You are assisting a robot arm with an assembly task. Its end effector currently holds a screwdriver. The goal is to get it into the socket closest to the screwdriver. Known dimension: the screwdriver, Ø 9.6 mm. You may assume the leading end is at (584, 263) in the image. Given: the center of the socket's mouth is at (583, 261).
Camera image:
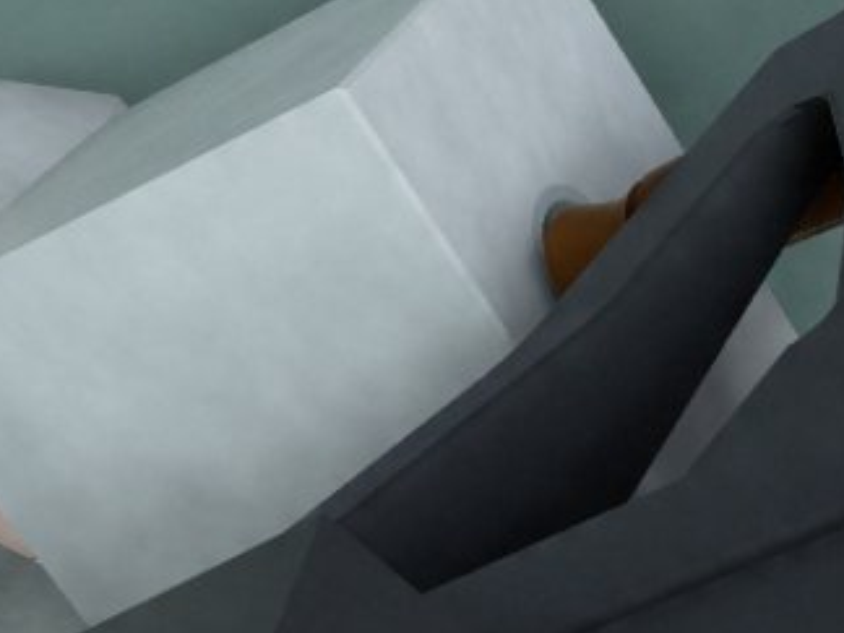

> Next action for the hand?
Swing the screwdriver's back end 11.9° to the far side, pivoting on its leading end. Move the screwdriver 8.2 mm to the far side. Then slide it straight in.
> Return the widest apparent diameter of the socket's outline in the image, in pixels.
133
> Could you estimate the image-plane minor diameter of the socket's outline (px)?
66
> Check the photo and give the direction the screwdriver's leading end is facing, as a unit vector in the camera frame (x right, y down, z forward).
[-0.73, 0.32, 0.60]
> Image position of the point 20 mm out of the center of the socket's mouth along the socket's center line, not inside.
(783, 176)
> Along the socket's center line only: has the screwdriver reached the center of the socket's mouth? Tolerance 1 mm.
No
